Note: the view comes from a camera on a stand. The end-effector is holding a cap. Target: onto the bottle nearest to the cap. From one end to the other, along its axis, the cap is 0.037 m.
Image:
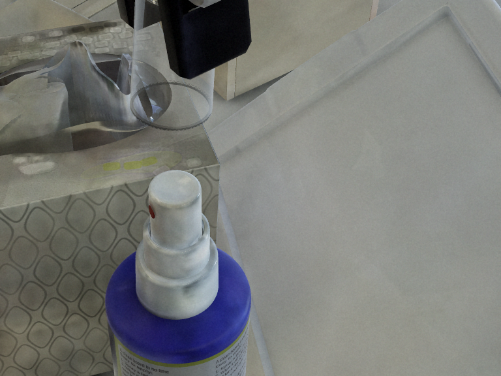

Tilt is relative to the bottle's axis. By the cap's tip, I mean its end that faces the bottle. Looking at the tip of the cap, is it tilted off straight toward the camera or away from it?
Toward
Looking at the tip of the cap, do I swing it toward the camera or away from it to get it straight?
Away
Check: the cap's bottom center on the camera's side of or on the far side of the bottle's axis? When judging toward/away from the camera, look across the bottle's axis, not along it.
far side
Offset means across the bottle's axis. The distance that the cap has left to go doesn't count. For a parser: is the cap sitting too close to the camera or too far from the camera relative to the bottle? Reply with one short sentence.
It is too far from the camera.
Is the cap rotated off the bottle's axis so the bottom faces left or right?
left
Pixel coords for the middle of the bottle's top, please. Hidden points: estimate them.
(174, 187)
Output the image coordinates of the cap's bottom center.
(171, 105)
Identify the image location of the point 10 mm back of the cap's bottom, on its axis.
(173, 76)
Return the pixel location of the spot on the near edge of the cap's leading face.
(172, 131)
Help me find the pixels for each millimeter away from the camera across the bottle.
2.4
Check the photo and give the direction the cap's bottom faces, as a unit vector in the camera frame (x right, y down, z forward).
[-0.10, 0.75, 0.65]
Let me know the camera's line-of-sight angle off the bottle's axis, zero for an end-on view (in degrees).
44°
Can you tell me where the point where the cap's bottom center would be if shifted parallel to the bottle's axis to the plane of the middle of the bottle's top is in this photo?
(174, 180)
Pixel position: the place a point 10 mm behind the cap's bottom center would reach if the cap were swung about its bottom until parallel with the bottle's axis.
(170, 77)
